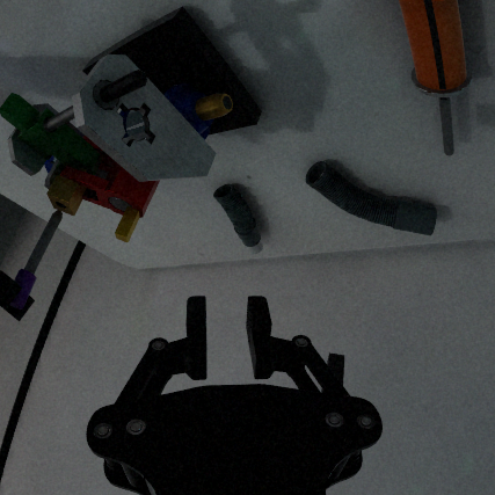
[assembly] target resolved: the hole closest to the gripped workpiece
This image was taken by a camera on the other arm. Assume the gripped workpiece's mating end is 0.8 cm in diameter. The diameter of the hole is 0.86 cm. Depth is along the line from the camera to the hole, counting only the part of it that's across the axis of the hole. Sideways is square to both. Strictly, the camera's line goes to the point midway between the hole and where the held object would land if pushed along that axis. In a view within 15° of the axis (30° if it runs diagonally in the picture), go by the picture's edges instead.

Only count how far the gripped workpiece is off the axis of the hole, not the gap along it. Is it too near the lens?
No

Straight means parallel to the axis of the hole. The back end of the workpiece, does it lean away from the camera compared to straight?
No

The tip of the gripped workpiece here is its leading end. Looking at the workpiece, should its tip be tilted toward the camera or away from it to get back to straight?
toward

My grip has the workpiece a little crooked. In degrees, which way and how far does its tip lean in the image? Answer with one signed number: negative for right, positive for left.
-2°

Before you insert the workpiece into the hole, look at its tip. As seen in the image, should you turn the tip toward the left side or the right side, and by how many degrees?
The left side, 2 degrees

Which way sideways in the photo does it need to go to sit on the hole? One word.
left
